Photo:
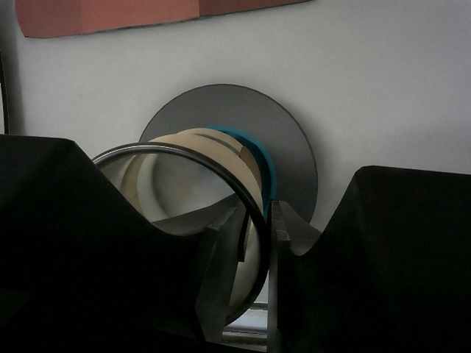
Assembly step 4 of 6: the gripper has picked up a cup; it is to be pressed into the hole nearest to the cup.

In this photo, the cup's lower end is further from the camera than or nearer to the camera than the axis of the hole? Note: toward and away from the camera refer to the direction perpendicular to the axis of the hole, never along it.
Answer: Further
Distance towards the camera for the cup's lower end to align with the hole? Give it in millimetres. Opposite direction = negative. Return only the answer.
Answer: 3.2
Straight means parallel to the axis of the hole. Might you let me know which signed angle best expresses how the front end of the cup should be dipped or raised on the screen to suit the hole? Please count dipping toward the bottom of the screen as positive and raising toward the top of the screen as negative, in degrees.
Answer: +15°
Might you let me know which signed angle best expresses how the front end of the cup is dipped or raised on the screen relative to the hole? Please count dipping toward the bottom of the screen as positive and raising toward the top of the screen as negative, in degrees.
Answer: -15°
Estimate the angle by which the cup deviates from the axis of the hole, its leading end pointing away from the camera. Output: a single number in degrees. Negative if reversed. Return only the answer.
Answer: 5
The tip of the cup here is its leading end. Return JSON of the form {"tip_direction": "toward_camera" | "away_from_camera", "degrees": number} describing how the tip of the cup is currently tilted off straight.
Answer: {"tip_direction": "away_from_camera", "degrees": 5}
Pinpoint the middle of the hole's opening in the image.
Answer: (216, 182)
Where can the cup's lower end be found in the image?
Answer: (204, 182)
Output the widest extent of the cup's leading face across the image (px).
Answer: 106
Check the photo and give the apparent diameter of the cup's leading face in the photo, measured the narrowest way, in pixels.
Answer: 98
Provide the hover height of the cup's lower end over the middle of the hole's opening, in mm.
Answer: 13.0
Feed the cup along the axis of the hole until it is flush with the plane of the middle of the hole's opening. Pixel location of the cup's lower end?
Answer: (211, 180)
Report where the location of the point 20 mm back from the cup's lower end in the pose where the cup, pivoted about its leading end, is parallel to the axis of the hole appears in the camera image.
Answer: (192, 184)
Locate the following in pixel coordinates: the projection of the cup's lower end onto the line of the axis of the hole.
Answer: (210, 184)
